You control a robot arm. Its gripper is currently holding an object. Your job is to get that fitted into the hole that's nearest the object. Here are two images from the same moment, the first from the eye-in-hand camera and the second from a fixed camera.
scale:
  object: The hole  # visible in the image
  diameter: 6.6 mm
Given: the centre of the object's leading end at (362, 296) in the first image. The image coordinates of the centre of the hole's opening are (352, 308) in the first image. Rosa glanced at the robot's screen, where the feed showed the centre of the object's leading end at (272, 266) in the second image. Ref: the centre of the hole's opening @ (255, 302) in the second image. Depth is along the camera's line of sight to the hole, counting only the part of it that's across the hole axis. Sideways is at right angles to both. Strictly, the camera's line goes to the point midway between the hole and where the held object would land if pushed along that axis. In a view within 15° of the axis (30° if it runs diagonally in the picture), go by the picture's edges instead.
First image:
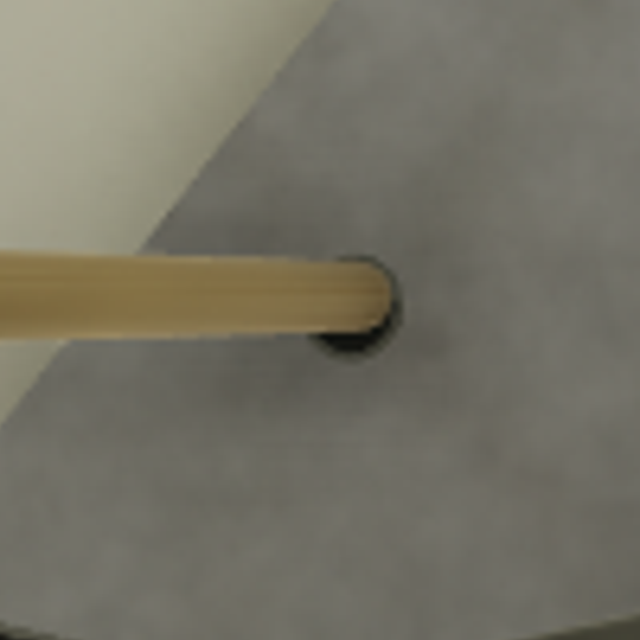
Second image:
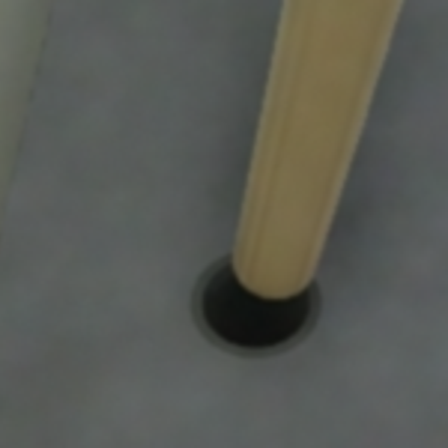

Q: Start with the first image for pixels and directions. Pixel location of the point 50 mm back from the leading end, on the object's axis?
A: (95, 296)
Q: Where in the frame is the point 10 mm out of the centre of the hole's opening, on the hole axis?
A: (304, 282)
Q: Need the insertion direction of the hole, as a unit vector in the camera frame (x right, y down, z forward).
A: [0.38, 0.33, 0.87]
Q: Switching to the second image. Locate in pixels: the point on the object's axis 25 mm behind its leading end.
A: (333, 34)
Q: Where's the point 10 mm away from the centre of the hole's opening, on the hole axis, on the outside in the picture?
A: (254, 206)
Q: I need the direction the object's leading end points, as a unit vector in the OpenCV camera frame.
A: [-0.07, 0.66, 0.74]
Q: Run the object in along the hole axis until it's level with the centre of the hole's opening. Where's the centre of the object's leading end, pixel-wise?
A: (272, 285)
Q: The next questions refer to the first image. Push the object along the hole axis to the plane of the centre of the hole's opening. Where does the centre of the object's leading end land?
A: (371, 301)
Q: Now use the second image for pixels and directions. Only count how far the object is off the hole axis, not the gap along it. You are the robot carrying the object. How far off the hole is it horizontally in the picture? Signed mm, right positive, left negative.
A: +1.0 mm
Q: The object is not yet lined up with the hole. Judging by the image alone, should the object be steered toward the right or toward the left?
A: Toward the left
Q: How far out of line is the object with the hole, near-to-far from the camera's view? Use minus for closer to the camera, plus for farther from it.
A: +1.2 mm
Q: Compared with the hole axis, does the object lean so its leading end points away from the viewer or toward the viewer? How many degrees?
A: away, 8°
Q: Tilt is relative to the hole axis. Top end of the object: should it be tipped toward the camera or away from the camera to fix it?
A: away
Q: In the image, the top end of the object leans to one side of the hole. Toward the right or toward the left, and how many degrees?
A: Toward the right, 6°
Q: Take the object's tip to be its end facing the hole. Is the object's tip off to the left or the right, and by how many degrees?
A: The left, 6°
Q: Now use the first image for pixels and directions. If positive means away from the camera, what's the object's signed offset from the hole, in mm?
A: -1.2 mm
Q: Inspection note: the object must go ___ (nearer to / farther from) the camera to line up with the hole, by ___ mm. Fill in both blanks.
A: Farther from, 1.2 mm
